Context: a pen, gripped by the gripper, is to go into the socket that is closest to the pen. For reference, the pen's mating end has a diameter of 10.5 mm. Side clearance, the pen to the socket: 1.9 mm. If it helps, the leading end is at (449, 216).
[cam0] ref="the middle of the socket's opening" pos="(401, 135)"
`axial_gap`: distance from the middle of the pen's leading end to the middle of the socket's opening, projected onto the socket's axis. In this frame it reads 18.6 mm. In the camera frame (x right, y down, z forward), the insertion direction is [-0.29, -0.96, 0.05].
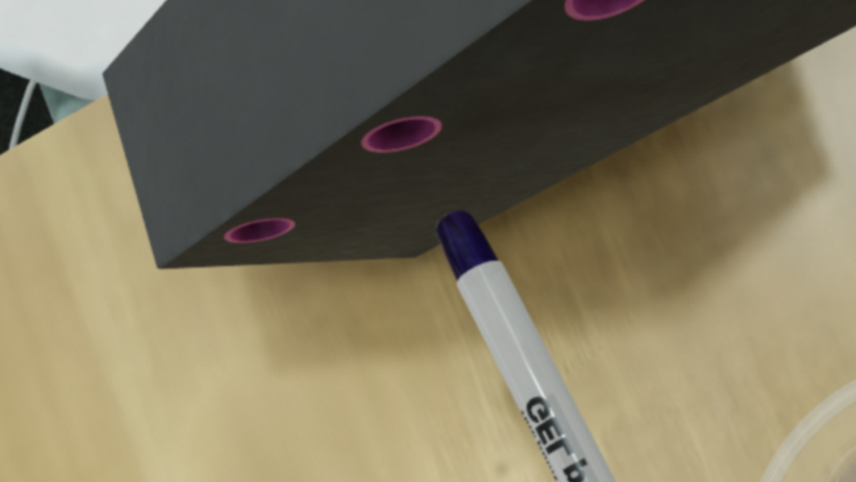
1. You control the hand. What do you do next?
Tilt the pen's back end 9 deg left and 10 deg to the far side, pivoting on its leading end. Shift the pen 5 mm left and 2 mm to the near side. Then slide it straight in.
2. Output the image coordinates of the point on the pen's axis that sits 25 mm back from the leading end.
(501, 318)
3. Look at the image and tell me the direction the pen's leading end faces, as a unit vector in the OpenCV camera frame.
[-0.45, -0.87, 0.19]
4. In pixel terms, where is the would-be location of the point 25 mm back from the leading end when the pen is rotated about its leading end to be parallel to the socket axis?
(483, 329)
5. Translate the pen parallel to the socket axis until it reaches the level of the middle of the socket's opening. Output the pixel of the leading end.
(424, 132)
